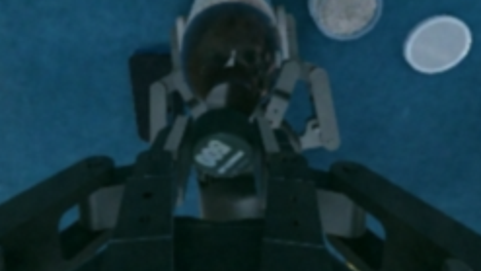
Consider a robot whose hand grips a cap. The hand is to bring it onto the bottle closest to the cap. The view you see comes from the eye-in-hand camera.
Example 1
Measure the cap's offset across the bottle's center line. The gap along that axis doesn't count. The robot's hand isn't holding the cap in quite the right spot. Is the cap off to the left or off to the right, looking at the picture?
It's off to the left.

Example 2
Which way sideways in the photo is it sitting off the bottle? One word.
left

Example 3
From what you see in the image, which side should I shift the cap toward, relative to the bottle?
The right

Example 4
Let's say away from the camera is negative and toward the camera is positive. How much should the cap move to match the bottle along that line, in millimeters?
+8.1 mm

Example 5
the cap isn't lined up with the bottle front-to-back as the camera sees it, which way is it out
back, away from the camera

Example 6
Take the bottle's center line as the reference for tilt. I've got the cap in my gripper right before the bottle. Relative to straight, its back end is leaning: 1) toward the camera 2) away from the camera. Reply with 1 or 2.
2

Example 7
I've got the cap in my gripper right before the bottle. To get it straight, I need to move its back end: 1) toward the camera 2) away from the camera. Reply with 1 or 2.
1
